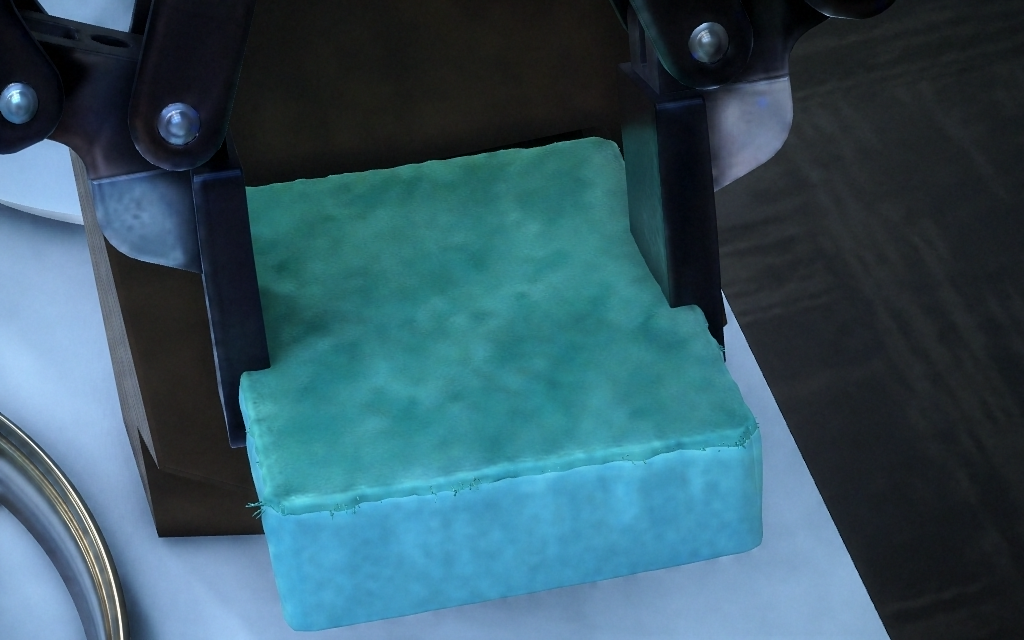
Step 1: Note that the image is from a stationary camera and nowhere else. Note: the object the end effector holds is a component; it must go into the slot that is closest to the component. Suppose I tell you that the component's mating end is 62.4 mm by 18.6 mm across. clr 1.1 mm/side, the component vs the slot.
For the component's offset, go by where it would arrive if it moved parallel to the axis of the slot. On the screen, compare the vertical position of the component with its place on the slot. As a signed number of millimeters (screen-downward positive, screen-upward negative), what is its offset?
-4 mm
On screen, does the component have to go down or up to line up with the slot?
Down
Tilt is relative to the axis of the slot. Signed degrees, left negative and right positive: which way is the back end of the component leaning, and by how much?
-2°
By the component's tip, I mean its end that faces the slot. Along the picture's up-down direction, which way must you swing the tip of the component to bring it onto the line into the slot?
Downward
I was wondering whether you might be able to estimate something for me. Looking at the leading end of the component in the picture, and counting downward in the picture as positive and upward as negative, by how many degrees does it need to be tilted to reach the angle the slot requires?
+21°
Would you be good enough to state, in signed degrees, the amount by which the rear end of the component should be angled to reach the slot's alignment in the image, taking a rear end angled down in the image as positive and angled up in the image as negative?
-21°
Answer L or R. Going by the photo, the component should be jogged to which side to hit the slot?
R
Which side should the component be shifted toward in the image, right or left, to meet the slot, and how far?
Right, 2 mm
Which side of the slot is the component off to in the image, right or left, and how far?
Left, 2 mm
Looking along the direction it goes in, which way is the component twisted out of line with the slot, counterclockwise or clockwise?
It's twisted 3° clockwise out of line.
